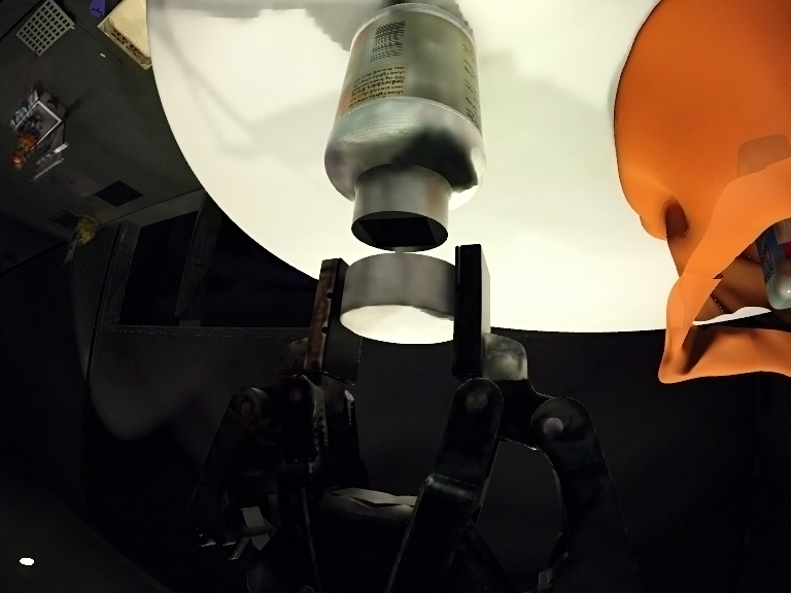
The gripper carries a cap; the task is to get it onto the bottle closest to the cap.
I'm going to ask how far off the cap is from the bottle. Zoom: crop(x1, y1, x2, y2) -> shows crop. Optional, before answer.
crop(300, 150, 520, 370)
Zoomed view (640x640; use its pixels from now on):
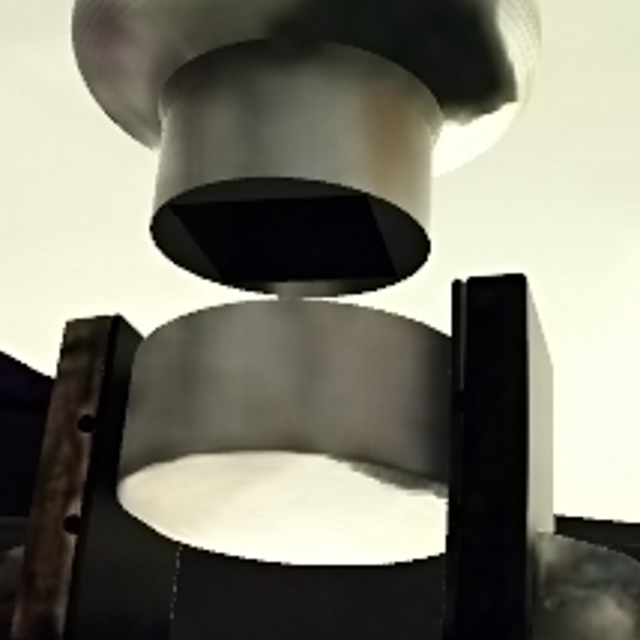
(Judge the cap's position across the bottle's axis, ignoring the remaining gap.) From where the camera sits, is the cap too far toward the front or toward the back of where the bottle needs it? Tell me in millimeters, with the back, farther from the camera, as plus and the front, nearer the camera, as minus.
+6.0 mm
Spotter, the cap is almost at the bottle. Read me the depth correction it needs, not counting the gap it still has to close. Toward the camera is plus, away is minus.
+6.0 mm
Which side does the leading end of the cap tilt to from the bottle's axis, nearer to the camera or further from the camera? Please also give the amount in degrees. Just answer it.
Further, 6 degrees
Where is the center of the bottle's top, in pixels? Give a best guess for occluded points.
x=289, y=244
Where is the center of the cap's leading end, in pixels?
x=310, y=384
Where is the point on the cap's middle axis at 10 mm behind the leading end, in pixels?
x=304, y=470
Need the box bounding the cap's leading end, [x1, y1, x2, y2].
[134, 299, 487, 448]
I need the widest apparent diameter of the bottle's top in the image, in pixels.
281 px
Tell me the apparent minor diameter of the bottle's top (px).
119 px
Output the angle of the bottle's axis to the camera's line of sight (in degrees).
65 degrees
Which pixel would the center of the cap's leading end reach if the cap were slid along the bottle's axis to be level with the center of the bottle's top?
x=318, y=268
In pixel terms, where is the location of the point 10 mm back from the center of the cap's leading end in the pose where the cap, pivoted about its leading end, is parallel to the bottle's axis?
x=303, y=473
